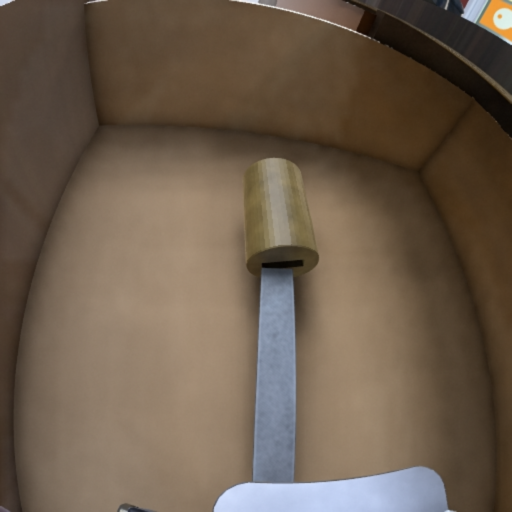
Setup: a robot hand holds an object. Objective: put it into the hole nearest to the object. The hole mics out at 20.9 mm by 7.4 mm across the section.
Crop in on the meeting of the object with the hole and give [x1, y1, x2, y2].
[190, 230, 350, 390]
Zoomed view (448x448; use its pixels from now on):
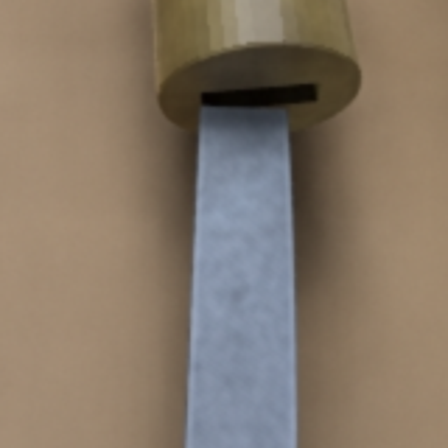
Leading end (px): [243, 110]
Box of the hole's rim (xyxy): [200, 82, 321, 111]
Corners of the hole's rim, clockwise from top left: [200, 92], [321, 82], [317, 101], [202, 111]
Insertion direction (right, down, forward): [-0.06, -0.87, 0.48]
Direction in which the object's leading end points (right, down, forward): [0.03, -0.88, 0.48]
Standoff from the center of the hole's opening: 2.2 mm
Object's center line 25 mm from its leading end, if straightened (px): [257, 249]
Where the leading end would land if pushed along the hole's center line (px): [242, 98]

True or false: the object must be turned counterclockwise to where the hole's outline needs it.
True

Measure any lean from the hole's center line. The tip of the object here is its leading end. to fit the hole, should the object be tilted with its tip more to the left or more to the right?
left

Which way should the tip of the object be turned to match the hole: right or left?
Left

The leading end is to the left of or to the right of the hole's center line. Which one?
Left

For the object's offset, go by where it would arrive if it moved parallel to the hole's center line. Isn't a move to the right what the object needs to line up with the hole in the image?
Yes
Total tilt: 5°
